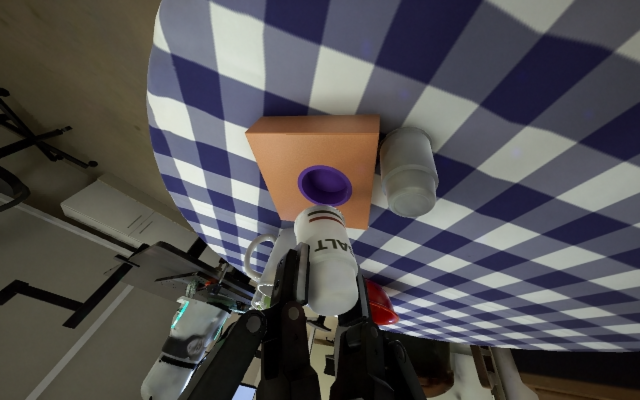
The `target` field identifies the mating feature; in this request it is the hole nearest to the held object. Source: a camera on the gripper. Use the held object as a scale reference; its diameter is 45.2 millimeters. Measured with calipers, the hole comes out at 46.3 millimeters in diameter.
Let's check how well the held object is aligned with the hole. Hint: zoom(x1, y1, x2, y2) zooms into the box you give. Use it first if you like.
zoom(190, 110, 390, 310)
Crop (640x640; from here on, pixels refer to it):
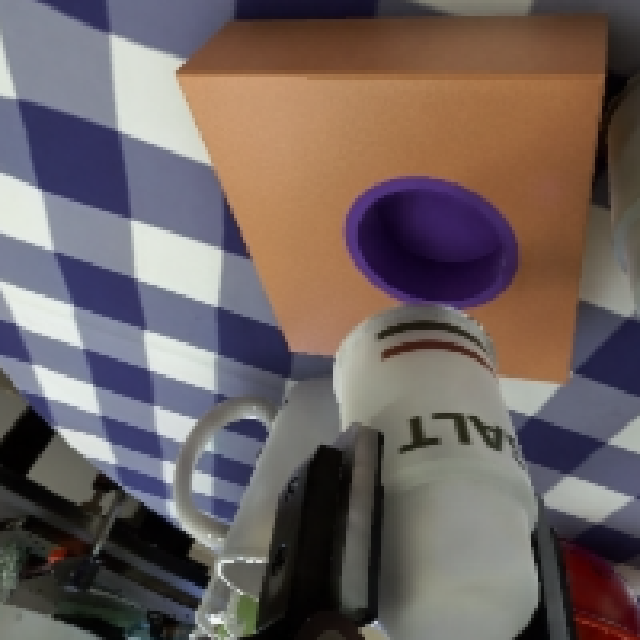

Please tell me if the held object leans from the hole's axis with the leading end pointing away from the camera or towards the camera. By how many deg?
away, 20°

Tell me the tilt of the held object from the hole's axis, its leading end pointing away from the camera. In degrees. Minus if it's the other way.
+20

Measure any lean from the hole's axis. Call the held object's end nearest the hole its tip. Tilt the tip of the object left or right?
Right

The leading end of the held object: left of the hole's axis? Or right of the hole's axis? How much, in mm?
right, 6 mm

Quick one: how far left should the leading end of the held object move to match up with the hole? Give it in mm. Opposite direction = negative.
+6

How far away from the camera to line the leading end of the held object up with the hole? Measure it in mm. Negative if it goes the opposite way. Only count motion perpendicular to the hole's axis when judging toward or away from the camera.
-9

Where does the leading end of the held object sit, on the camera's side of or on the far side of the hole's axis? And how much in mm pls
far side, 9 mm

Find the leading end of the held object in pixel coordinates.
(414, 369)

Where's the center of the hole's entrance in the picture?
(429, 250)

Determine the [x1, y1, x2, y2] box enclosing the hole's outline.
[357, 189, 505, 301]

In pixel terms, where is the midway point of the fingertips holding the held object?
(429, 468)

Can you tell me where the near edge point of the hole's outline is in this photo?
(445, 193)

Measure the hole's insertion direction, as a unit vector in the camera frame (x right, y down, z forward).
[0.22, -0.71, 0.66]

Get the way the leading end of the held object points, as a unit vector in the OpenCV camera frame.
[-0.12, -0.51, 0.85]

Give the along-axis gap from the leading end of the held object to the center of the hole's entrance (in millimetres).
38 mm
